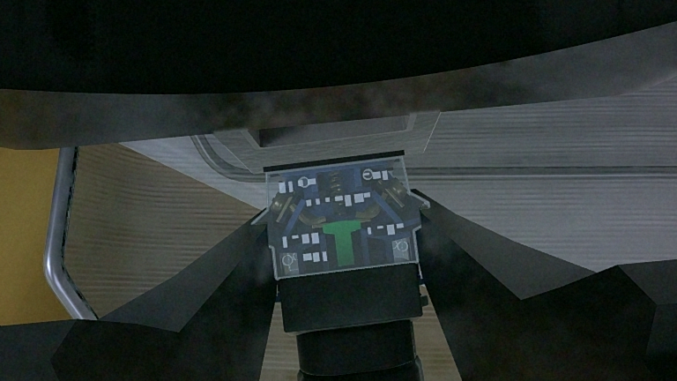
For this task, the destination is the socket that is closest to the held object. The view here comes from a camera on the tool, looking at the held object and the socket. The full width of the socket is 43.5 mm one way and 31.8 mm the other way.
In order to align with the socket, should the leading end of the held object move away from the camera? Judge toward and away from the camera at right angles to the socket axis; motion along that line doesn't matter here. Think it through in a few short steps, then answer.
Leading end at [334, 167], socket at [329, 121]
Gap along the axis ≈ 13.8 mm
Pushed straight in, it lands at [328, 114]
Its miss has a component of 7.0 px towards the camera
Scale that way ≈ 1.29 px/mm
Offset = 7.0 / 1.29 = 5.4 mm
Answer: yes
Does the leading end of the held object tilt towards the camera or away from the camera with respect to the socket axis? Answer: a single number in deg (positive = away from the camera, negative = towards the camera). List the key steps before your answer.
Leading end at [334, 167]
50 mm back along its center line: [359, 371]
If it were straight, that would be at [358, 376]
The difference has a component of 3.8 px away from the camera
At about 0.75 px/mm, that's 3.8 / 0.75 = 5.1 mm
Its tail end leans asin(5.1 / 50) = 6° that way, so its leading end points towards the camera
Answer: -6
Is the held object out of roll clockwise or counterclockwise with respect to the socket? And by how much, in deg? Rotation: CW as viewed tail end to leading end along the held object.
clockwise, 2°
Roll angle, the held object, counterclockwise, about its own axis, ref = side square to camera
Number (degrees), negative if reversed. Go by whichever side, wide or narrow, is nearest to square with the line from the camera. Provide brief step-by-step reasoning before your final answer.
Across its leading end, its midline runs from [272, 174] to [397, 159]
Square to the camera, that would run from [272, 174] to [397, 159]
So it's rolled about 0°
Answer: 0
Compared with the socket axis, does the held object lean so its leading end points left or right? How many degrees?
0°
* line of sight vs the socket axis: 71°
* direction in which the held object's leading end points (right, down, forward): [-0.12, -0.99, 0.09]
